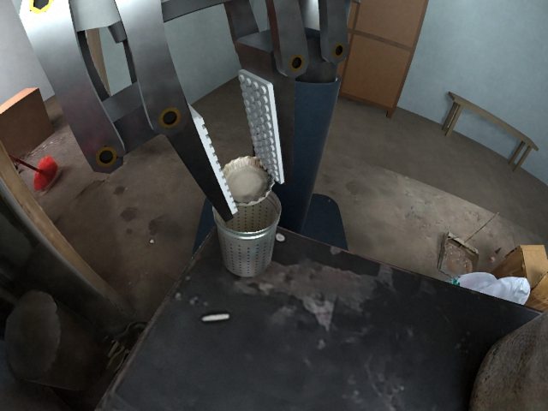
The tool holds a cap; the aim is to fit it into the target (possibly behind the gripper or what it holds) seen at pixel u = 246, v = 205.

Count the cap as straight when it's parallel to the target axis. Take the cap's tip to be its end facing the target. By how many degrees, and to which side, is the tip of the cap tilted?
9° to the right
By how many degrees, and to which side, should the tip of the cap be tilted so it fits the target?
9° to the left
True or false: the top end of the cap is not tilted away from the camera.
True
